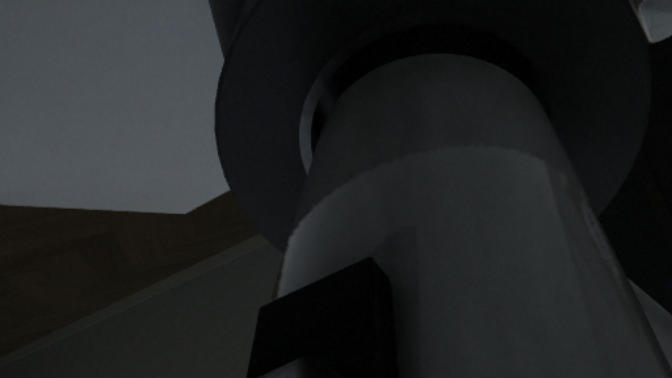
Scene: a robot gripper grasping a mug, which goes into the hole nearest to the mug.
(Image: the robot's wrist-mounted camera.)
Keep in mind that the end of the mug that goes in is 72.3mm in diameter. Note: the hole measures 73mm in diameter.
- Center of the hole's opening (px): (430, 139)
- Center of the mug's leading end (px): (432, 159)
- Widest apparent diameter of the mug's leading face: 235 px
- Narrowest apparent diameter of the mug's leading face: 192 px
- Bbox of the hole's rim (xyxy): [311, 24, 551, 232]
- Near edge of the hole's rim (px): (402, 28)
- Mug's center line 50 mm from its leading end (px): (441, 277)
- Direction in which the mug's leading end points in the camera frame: [0.08, -0.61, 0.79]
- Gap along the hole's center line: 5.1 mm
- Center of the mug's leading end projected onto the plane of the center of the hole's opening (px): (430, 150)
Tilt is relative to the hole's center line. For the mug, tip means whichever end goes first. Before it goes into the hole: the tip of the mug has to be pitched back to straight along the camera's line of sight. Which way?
Away from the lens
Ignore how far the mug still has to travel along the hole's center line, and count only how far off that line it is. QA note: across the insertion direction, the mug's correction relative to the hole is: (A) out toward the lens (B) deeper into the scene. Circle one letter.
A
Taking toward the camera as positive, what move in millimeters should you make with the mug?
3.9 mm
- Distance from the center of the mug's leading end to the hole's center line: 3.9 mm
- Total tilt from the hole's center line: 5.7 degrees
